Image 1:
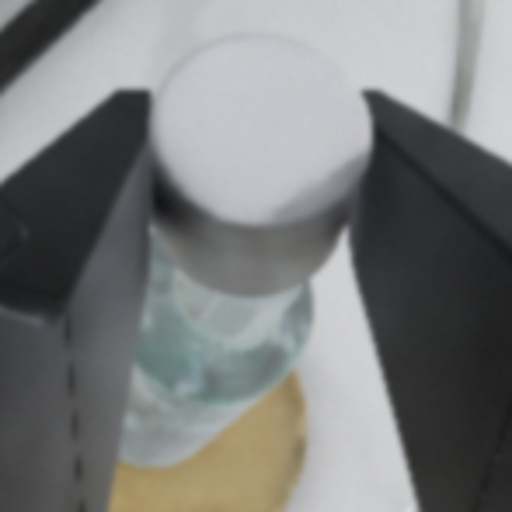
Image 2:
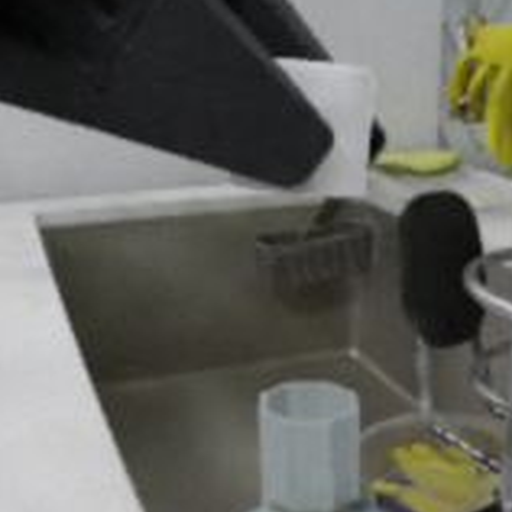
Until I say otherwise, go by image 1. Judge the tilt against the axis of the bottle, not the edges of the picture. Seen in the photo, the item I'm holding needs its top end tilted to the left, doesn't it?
No
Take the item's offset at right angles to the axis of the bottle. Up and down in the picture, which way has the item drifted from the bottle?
Down
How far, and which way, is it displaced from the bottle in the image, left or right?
9 mm left
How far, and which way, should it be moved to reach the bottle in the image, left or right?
9 mm right
